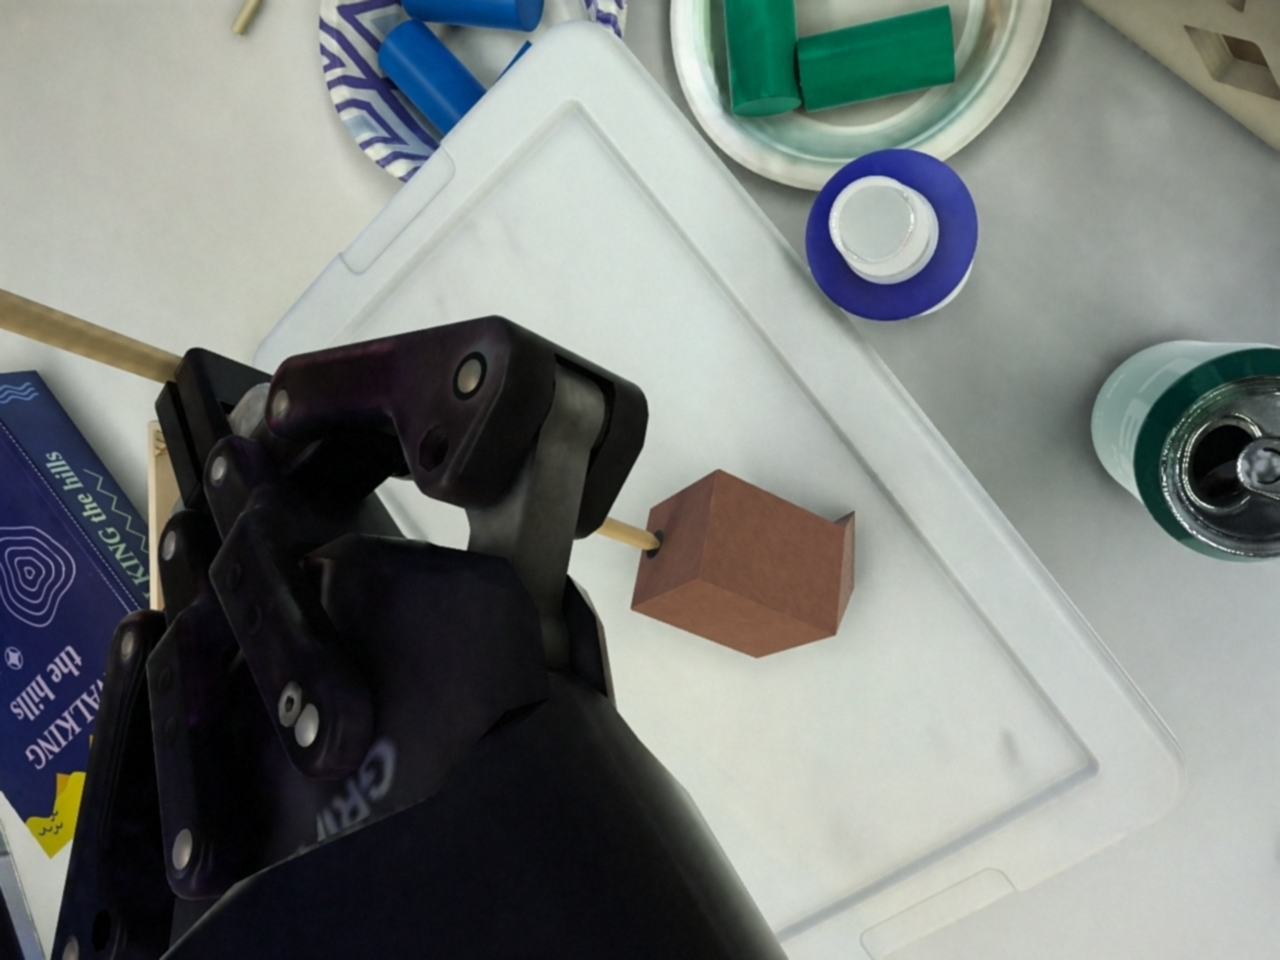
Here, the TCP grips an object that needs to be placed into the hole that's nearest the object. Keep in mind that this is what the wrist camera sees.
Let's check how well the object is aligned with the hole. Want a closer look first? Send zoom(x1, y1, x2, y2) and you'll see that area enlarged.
zoom(560, 490, 680, 610)
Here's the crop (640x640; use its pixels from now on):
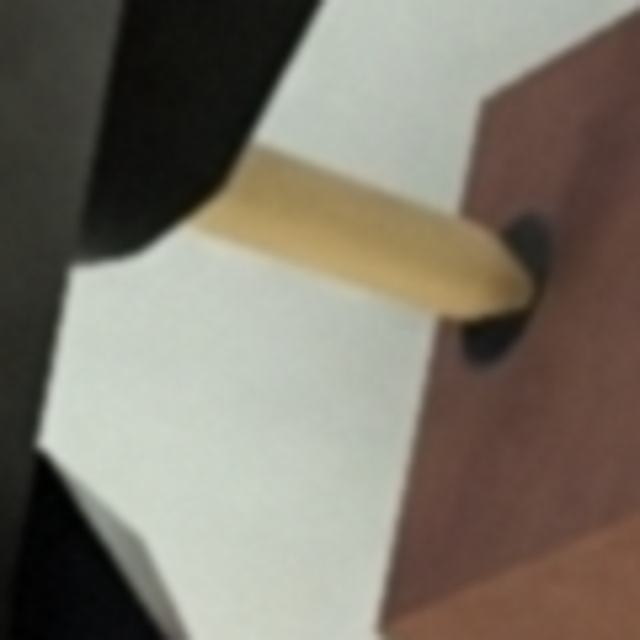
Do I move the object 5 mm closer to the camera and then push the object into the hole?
Not yet. That move goes the wrong way. Swing the object's rear end 2° up in the image and 21° farther from the camera, pivoting on its leading end. Move the object 5 mm farther from the camera. Then slide it straight in.
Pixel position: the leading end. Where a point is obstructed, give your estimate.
[520, 292]
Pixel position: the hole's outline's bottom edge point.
[474, 364]
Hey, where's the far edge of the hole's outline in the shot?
[475, 279]
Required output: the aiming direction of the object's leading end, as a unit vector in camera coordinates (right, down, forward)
[0.67, 0.28, 0.69]
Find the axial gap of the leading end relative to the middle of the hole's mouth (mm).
1 mm
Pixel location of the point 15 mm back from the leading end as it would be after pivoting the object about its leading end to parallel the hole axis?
[297, 197]
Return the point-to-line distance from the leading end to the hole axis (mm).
5 mm
